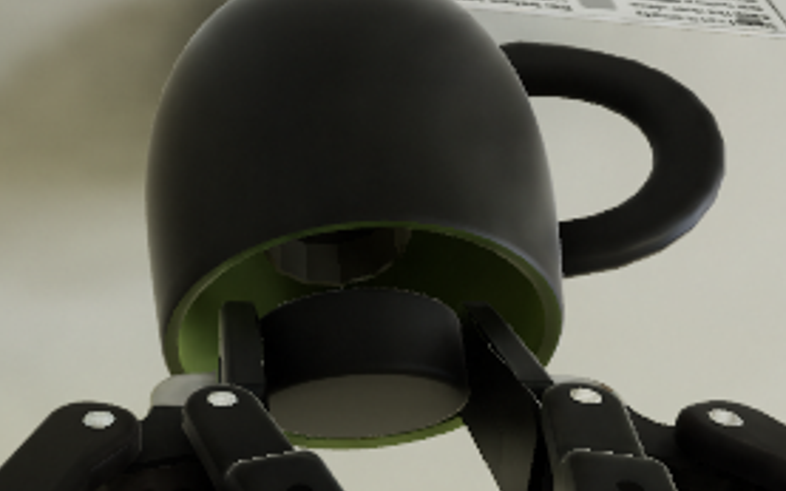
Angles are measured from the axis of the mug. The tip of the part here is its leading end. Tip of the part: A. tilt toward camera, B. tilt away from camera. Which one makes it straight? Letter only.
B

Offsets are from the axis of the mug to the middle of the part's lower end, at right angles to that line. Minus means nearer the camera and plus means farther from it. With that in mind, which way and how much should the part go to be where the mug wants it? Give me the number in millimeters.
+17.2 mm
